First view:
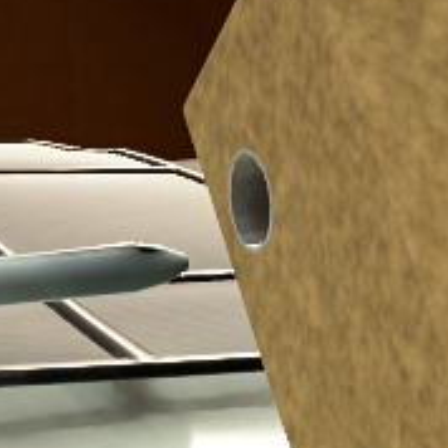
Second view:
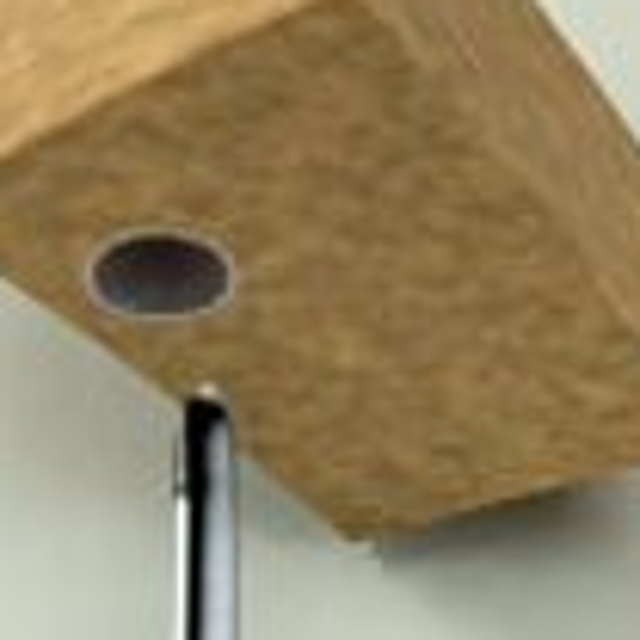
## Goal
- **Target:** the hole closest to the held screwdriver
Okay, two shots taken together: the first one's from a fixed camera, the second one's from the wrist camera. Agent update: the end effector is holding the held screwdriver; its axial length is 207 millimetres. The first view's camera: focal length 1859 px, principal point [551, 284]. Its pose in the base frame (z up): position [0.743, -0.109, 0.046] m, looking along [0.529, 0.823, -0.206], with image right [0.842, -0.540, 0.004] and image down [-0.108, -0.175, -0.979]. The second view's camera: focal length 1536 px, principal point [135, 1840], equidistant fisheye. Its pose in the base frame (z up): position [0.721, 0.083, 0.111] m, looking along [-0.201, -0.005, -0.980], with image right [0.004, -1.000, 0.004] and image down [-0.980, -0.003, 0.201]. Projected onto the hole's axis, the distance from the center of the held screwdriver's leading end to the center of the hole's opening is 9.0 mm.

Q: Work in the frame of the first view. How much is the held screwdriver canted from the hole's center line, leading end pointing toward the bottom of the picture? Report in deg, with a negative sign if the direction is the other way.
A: +0.7

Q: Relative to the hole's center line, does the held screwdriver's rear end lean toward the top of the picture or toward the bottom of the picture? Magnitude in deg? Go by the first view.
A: up, 0.7°

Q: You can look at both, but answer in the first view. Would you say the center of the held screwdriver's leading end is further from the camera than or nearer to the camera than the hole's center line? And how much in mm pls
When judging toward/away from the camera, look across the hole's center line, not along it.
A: nearer, 2.4 mm

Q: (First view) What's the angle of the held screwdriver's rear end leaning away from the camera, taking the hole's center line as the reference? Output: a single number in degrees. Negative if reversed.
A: +1.6
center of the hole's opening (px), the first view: [250, 200]
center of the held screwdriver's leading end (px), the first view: [187, 262]
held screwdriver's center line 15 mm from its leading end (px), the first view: [48, 275]
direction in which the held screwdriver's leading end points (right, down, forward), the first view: [0.86, -0.10, 0.51]
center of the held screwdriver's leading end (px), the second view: [204, 387]
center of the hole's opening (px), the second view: [161, 276]
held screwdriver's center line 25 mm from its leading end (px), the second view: [198, 612]
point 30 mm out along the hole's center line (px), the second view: [162, 533]
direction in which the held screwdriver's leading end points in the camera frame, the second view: [0.03, -0.98, -0.19]
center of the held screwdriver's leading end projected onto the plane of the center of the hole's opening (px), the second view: [203, 318]
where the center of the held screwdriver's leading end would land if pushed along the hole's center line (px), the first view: [264, 254]
